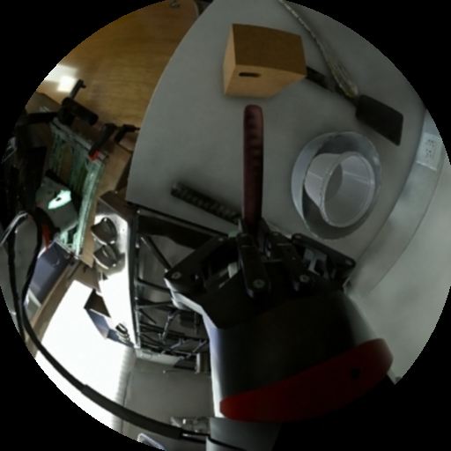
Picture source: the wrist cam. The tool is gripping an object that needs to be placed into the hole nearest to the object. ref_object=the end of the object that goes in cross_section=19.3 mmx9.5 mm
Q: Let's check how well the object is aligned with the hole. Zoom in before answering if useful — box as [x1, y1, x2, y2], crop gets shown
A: [170, 60, 300, 190]
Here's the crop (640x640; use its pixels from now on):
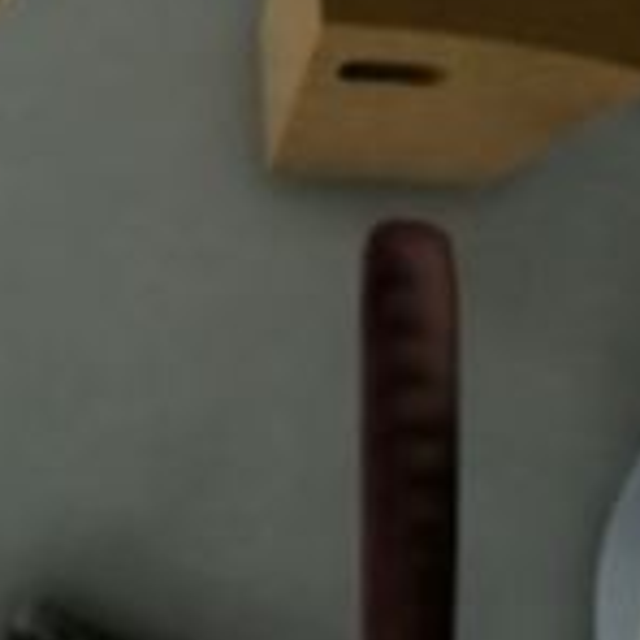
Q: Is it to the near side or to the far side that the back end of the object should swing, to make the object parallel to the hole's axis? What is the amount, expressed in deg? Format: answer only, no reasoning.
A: Far side, 5°
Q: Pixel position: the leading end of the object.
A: [404, 223]
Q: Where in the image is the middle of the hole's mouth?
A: [393, 73]
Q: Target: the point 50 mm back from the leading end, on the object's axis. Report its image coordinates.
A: [412, 469]
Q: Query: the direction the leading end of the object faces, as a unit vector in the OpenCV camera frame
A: [-0.04, -0.90, -0.43]
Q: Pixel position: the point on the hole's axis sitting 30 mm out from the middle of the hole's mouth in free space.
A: [401, 207]
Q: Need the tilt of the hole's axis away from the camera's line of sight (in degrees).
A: 67°
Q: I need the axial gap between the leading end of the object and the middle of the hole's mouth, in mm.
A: 33.2 mm
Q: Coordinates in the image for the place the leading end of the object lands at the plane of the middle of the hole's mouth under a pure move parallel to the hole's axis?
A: [396, 73]
